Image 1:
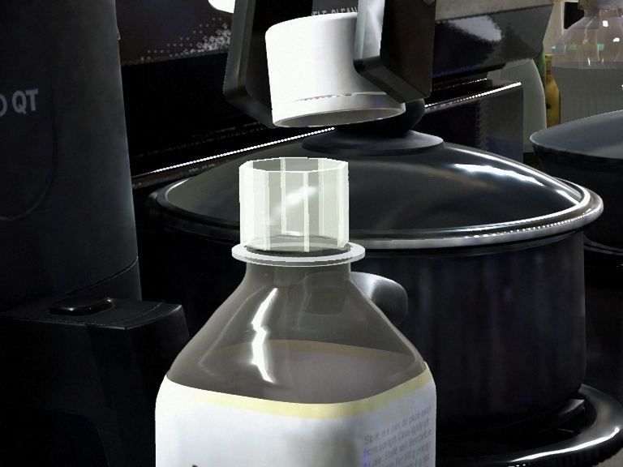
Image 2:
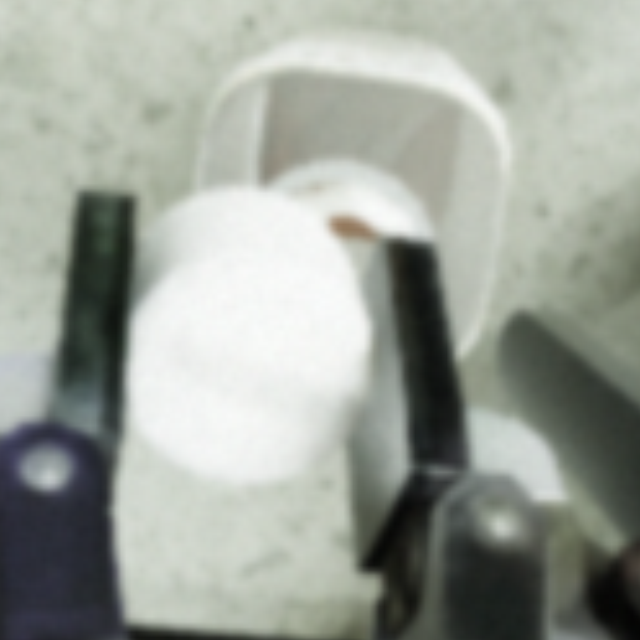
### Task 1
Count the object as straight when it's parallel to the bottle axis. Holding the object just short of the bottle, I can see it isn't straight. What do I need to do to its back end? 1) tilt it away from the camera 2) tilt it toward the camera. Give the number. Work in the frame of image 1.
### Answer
2
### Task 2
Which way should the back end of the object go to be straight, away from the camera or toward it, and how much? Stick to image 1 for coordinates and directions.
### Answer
Toward the camera, 11.2 degrees.
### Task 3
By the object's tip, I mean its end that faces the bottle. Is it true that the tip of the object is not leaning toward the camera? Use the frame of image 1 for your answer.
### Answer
No
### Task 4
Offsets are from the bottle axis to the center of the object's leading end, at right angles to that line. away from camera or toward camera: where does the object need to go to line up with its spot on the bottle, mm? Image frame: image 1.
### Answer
away from camera, 7.2 mm
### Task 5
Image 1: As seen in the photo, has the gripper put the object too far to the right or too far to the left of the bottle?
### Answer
It has put it too far to the right.
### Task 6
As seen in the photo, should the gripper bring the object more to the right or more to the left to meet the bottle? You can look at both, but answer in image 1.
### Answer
It should bring it more to the left.
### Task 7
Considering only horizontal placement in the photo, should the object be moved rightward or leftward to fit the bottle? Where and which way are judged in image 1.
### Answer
It should be moved leftward.
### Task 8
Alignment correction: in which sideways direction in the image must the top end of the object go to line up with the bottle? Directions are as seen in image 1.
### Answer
Right
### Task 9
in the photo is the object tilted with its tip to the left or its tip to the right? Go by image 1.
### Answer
right
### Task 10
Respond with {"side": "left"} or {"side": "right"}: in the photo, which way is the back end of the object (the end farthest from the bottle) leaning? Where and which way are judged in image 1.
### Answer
{"side": "left"}
